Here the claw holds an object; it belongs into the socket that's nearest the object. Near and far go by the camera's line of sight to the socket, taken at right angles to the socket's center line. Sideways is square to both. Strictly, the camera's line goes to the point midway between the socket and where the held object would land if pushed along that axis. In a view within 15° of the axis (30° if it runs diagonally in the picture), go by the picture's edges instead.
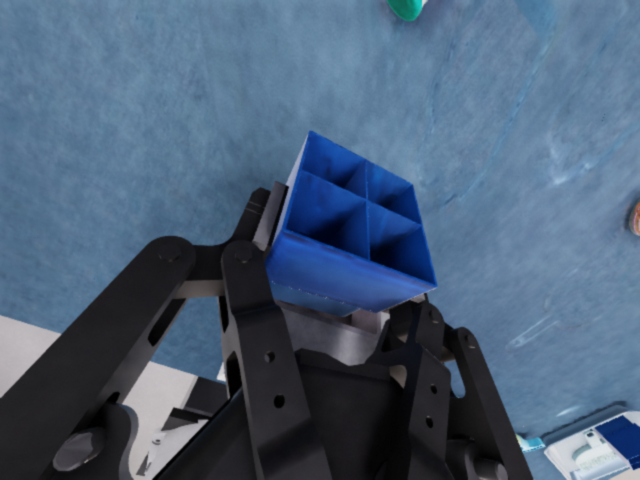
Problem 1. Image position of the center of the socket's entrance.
(337, 271)
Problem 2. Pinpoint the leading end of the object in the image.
(312, 261)
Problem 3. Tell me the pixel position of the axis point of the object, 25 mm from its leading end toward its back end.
(330, 241)
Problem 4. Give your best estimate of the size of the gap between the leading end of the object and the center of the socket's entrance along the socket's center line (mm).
3
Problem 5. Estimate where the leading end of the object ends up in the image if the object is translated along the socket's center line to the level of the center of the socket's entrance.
(310, 263)
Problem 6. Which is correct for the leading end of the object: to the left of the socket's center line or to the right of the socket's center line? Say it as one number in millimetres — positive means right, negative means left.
-17
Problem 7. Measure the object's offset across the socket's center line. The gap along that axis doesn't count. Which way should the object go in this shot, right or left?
It should go right.
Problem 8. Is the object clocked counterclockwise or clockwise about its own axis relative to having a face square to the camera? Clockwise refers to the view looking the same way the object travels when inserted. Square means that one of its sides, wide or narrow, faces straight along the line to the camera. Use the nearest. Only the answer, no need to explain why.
counterclockwise
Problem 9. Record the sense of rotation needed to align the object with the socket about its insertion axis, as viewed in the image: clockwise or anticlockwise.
clockwise
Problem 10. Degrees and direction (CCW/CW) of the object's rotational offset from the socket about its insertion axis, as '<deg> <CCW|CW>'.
4 CCW
